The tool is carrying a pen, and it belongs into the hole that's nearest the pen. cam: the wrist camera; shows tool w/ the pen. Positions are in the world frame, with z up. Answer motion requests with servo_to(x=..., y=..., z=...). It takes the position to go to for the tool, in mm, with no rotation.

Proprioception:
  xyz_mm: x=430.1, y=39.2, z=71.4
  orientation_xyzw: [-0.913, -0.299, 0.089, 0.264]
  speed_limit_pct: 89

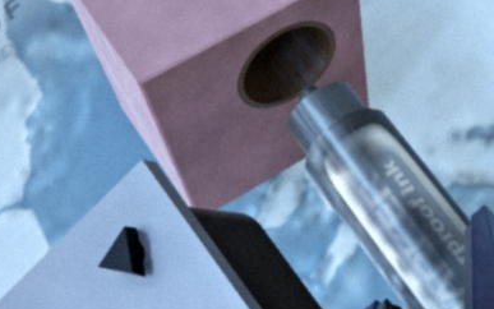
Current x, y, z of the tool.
x=430.1, y=39.2, z=71.4
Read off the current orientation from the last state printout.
[-0.913, -0.299, 0.089, 0.264]
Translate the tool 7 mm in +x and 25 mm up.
servo_to(x=437.1, y=39.2, z=96.4)
